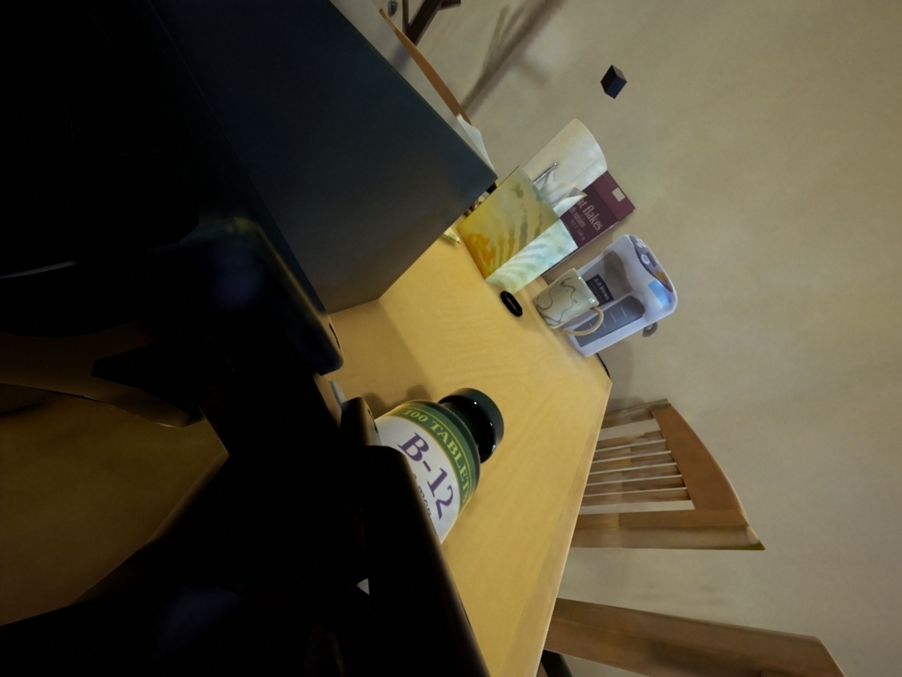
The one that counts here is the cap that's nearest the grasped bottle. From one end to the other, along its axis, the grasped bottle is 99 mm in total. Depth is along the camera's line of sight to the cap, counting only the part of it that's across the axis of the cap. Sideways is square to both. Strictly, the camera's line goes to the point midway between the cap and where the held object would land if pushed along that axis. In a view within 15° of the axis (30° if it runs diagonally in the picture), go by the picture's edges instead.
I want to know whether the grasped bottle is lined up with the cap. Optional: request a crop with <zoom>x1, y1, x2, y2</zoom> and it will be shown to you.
<zoom>390, 370, 510, 490</zoom>
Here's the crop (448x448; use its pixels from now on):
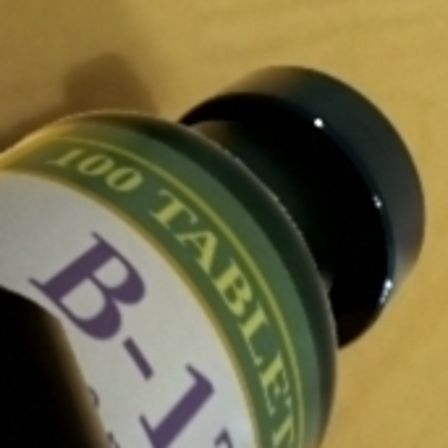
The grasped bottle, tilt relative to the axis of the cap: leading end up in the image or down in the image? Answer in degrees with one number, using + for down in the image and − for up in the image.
-1
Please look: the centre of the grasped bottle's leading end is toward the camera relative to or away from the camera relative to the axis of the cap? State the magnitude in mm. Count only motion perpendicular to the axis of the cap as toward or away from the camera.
Away, 2 mm
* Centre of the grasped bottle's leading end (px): [238, 224]
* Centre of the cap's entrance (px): [261, 228]
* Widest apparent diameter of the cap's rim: 228 px
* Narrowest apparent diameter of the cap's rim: 173 px
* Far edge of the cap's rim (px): [199, 285]
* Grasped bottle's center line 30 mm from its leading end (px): [118, 336]
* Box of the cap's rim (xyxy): [170, 123, 362, 333]
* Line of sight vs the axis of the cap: 38°
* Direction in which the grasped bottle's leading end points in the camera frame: [0.48, -0.13, 0.87]
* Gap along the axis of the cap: 1 mm
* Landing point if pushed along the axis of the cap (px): [242, 221]
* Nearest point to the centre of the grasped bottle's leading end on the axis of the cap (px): [257, 232]
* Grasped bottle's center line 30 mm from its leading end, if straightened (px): [115, 335]
